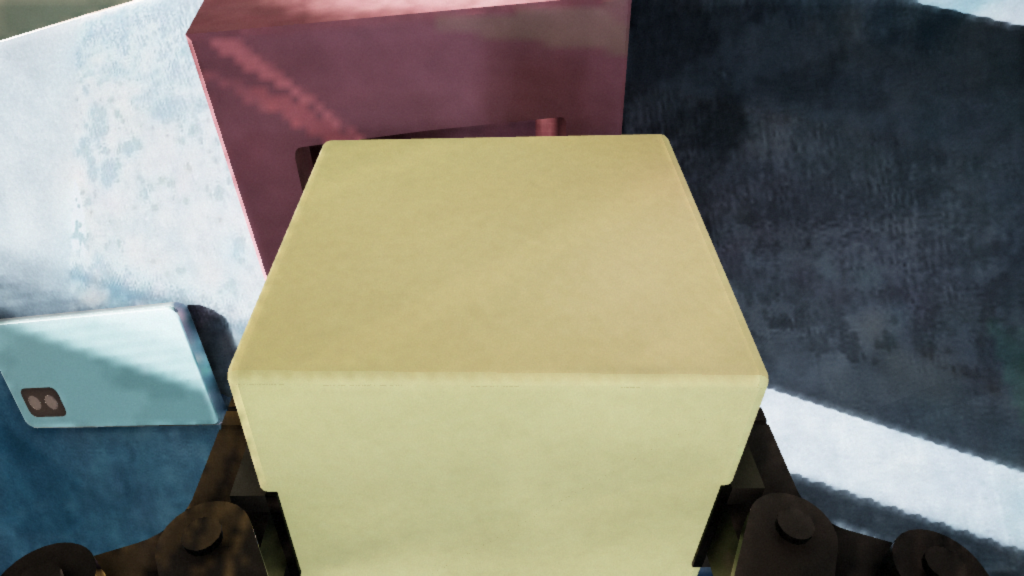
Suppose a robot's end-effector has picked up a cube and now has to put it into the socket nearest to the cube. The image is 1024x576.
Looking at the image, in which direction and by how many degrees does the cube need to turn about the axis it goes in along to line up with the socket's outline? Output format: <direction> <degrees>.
counterclockwise 3
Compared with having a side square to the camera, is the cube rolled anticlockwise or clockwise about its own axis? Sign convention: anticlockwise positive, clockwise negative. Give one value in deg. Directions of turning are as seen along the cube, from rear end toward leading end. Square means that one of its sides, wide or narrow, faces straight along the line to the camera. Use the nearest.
-1
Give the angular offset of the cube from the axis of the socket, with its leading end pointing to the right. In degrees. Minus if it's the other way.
9
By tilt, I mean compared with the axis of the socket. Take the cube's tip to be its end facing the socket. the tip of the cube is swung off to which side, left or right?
right
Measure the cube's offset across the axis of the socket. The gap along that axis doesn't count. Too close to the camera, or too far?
Too close.
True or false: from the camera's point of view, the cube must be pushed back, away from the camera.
True
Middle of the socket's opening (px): [442, 247]
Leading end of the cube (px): [492, 273]
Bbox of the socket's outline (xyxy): [284, 114, 566, 358]
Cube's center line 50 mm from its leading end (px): [497, 438]
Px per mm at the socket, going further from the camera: 2.8
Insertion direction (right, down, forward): [-0.21, -0.60, 0.77]
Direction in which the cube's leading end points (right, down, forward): [-0.04, -0.62, 0.79]
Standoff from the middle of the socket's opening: 37.7 mm
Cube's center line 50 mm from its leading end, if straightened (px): [541, 432]
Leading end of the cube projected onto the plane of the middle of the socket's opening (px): [467, 196]
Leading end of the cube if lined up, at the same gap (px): [461, 329]
